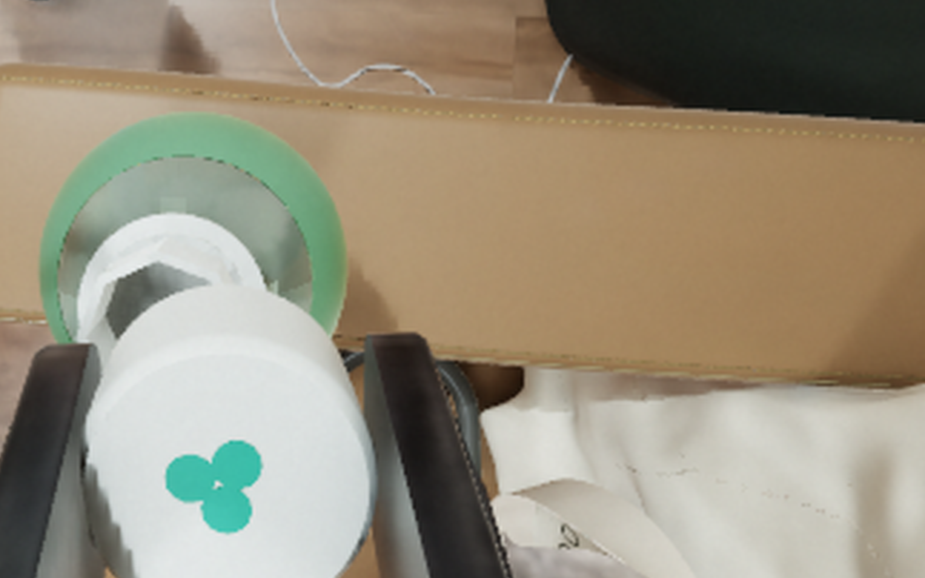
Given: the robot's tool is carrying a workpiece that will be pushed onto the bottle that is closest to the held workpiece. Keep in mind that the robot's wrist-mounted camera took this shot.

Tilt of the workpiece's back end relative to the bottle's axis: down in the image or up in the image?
Down
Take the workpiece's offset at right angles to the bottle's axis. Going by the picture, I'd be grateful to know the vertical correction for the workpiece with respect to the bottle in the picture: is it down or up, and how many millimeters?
Up, 3 mm
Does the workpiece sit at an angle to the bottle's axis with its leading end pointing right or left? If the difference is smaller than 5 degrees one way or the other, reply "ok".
ok
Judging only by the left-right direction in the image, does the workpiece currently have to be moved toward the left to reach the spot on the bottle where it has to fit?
Yes
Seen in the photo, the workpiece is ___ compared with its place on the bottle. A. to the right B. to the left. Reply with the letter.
A
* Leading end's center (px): (225, 406)
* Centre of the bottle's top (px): (159, 335)
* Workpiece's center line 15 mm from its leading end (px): (225, 470)
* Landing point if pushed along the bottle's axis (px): (228, 358)
